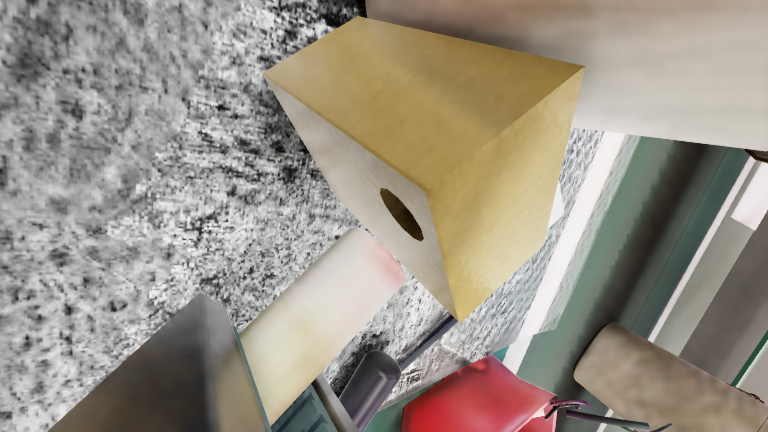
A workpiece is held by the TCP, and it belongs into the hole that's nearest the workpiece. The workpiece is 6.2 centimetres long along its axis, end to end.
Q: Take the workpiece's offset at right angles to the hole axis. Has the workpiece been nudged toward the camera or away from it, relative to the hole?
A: Toward it

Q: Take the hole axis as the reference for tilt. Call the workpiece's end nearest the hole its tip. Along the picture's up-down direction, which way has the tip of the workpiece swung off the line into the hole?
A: Upward

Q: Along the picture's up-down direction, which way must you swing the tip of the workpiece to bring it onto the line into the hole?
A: Downward

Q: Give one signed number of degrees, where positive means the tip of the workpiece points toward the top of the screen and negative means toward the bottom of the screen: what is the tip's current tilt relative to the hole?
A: 6
